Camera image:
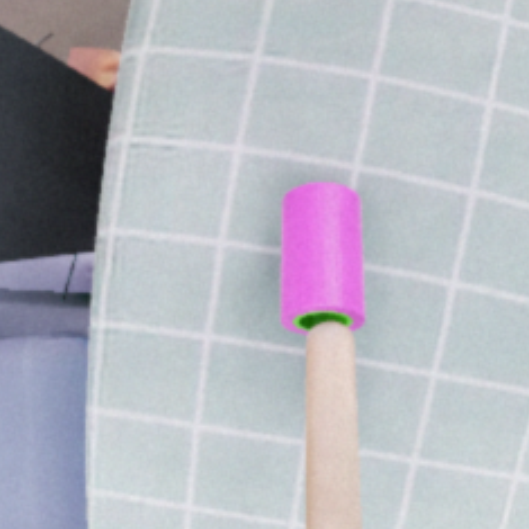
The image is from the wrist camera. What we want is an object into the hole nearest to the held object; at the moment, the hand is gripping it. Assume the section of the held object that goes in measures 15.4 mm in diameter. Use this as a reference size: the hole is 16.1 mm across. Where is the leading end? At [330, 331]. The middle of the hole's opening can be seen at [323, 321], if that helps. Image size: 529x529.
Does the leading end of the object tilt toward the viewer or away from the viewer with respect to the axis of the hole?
Away
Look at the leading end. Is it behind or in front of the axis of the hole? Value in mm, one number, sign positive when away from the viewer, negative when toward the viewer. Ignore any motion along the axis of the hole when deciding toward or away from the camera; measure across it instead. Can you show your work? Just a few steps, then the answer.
Leading end at [330, 331], hole at [323, 321]
Gap along the axis ≈ 4.1 mm
Pushed straight in, it lands at [329, 320]
Its miss has a component of 1.8 px toward the viewer
Scale that way ≈ 1.08 px/mm
Offset = 1.8 / 1.08 = 1.7 mm
Answer: -1.7
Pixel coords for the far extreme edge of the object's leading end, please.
[330, 344]
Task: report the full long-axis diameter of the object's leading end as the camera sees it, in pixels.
41
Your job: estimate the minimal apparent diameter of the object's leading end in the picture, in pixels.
26
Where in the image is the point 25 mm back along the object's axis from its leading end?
[331, 395]
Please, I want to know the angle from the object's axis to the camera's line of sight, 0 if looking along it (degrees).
50
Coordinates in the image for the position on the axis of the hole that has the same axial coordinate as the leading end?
[323, 333]
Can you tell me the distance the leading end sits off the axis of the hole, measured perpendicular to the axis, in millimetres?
2.8
